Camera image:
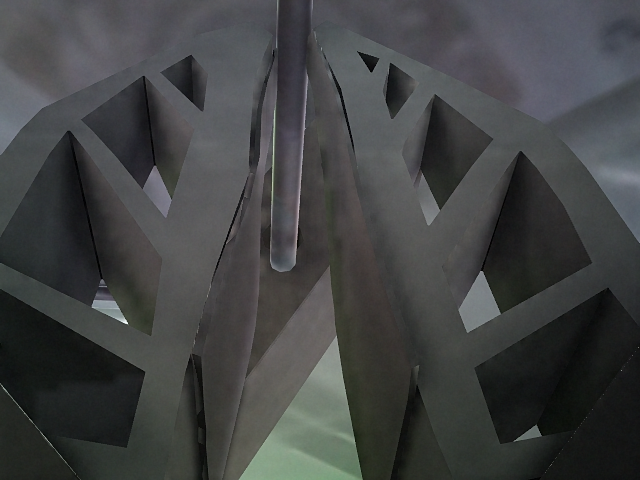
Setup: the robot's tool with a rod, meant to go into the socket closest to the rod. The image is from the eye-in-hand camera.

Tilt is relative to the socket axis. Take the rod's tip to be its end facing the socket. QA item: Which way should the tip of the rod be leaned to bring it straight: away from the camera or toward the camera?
The tip should be leaned 6.6° away from the camera.
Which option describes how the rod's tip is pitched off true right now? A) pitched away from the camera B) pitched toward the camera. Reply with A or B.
B
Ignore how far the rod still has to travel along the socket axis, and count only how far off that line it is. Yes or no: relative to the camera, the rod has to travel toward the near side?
No
